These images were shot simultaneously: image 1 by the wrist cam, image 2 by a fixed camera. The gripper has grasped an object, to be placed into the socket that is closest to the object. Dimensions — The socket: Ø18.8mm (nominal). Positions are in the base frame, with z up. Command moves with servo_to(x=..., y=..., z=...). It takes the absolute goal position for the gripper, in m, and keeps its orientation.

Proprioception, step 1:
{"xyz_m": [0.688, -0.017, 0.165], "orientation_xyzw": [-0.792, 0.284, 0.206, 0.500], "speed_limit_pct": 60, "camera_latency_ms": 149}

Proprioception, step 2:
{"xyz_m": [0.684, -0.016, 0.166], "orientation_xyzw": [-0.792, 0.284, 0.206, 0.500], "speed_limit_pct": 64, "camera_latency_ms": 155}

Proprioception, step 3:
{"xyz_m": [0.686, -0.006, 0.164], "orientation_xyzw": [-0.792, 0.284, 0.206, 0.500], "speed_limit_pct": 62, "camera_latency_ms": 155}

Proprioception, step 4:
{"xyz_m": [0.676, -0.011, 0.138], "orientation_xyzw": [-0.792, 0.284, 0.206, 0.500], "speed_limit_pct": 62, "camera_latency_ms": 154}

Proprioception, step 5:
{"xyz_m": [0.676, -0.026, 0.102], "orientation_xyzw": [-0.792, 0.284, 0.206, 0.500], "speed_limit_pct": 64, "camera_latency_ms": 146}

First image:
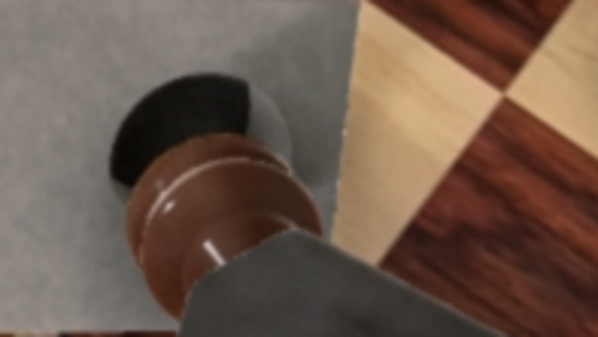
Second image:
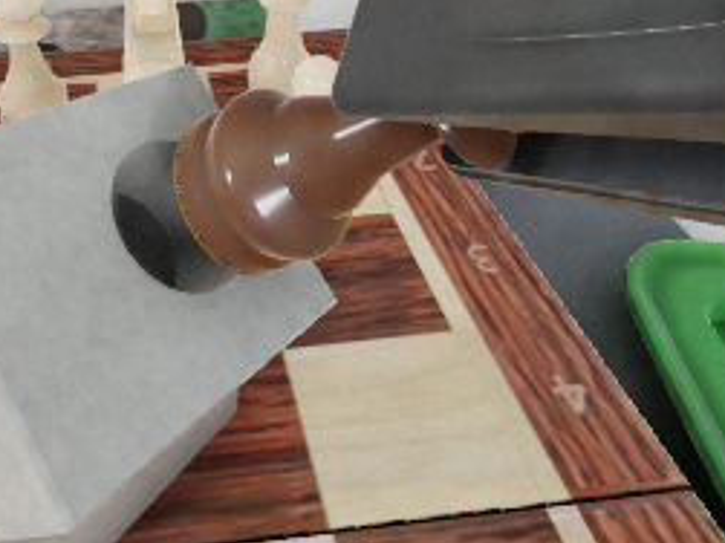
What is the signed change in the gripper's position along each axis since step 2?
[-0.008, -0.010, -0.064]

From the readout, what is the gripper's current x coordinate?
0.676 m

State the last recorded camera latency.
146 ms

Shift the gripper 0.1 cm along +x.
servo_to(x=0.677, y=-0.026, z=0.102)
